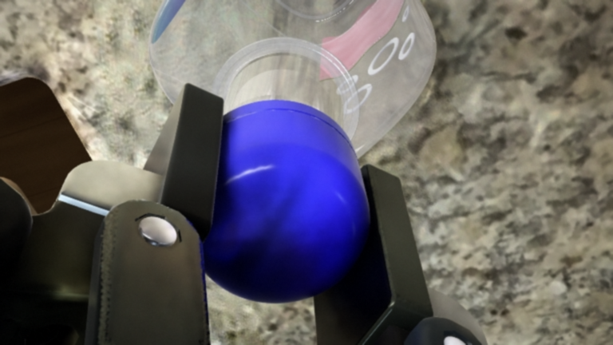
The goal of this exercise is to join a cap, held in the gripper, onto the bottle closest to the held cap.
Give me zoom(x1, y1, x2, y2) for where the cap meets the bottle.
zoom(130, 10, 390, 270)
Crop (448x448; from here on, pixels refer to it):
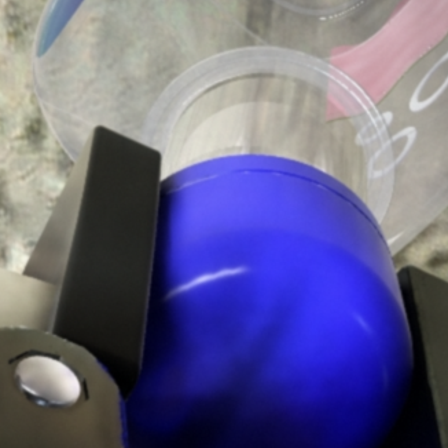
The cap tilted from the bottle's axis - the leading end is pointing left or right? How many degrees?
left, 7.1°
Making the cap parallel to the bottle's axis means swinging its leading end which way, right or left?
right
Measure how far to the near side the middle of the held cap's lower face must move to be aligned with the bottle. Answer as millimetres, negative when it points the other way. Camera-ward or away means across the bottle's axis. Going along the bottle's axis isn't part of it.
0.4
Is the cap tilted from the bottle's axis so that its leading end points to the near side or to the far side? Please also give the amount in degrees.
far side, 1.8°
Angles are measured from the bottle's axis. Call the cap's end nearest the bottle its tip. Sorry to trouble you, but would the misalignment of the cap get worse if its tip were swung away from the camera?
Yes
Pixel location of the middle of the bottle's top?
(253, 251)
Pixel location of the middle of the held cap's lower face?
(248, 288)
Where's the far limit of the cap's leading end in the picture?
(229, 408)
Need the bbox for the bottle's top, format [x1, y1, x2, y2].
[139, 145, 368, 348]
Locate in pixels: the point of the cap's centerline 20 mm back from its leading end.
(258, 395)
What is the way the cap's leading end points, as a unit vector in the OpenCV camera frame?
[-0.08, -0.48, 0.87]
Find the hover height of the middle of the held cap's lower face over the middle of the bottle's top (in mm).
7.3 mm
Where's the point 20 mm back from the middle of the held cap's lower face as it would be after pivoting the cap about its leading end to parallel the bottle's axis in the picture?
(230, 398)
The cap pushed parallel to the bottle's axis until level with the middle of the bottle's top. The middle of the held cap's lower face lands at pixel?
(253, 255)
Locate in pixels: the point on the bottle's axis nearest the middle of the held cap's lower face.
(247, 284)
